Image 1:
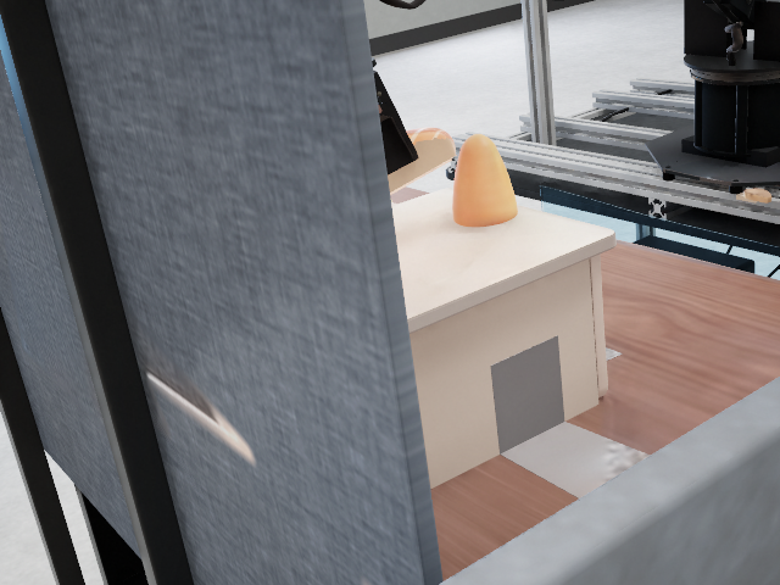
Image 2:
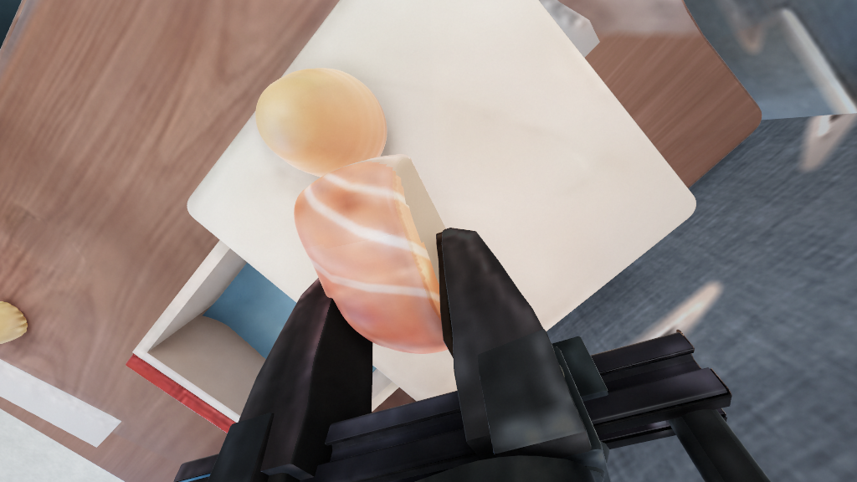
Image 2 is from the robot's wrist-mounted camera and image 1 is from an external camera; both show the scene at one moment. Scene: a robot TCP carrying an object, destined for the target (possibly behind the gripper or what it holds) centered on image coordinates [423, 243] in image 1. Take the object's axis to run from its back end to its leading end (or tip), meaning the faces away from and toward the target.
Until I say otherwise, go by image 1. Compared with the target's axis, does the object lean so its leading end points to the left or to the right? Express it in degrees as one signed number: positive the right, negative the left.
22
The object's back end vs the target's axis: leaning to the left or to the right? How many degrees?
Left, 22 degrees
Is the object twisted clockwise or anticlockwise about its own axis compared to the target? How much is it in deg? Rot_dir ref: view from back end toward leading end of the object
Clockwise, 24 degrees
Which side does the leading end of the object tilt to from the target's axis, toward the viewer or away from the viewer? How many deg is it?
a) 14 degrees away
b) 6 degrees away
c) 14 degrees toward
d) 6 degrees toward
c
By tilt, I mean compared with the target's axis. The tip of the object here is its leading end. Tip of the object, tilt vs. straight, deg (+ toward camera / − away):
14°
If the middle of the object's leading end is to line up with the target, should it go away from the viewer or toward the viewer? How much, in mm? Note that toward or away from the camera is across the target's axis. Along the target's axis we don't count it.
Toward, 11.1 mm
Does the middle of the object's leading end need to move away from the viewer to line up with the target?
No
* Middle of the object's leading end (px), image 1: (414, 181)
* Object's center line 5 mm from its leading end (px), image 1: (409, 172)
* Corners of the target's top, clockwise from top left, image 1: (243, 253), (448, 185), (620, 231), (388, 325)
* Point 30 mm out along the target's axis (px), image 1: (417, 189)
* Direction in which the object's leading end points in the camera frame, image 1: [0.49, 0.87, 0.12]
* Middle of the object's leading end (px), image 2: (401, 236)
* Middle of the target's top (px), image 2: (437, 206)
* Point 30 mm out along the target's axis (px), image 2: (437, 224)
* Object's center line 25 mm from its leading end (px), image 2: (378, 302)
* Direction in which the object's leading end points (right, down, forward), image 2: [0.17, -0.64, 0.75]
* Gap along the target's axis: 31.5 mm
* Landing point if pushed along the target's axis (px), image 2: (410, 215)
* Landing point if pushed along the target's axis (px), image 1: (421, 236)
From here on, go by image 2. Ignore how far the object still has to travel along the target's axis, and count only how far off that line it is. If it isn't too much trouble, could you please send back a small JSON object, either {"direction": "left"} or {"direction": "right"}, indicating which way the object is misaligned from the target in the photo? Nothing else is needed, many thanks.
{"direction": "left"}
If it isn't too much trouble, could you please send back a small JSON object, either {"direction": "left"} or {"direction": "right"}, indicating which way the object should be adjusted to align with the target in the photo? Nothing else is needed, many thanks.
{"direction": "right"}
